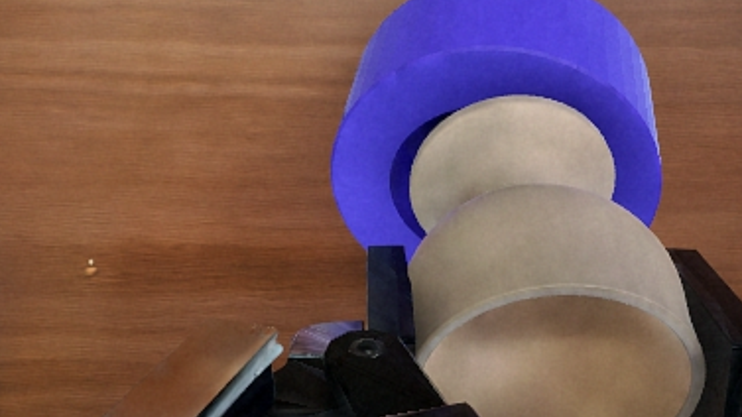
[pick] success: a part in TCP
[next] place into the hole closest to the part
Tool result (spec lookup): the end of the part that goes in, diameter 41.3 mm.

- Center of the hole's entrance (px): (489, 189)
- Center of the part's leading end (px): (508, 177)
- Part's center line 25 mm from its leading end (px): (524, 256)
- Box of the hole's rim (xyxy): [389, 106, 594, 263]
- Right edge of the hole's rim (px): (593, 197)
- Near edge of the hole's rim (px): (495, 105)
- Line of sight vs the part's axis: 37°
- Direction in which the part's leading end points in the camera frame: [0.04, -0.61, 0.79]
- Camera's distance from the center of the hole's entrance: 20.0 cm
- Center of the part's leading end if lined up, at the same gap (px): (488, 202)
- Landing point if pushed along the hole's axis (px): (509, 165)
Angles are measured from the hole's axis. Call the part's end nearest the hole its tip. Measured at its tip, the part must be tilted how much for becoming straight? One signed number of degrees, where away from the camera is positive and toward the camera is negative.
-2°
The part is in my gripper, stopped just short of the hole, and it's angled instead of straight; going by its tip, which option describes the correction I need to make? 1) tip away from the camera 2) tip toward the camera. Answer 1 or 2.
2
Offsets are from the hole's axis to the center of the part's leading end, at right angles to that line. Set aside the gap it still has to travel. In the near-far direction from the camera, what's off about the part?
It's too near the camera.
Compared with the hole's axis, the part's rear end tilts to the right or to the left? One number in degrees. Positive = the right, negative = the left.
9
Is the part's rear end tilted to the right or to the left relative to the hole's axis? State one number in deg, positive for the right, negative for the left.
9
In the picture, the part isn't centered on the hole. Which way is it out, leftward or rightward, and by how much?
Rightward, 4 mm
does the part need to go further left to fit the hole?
yes
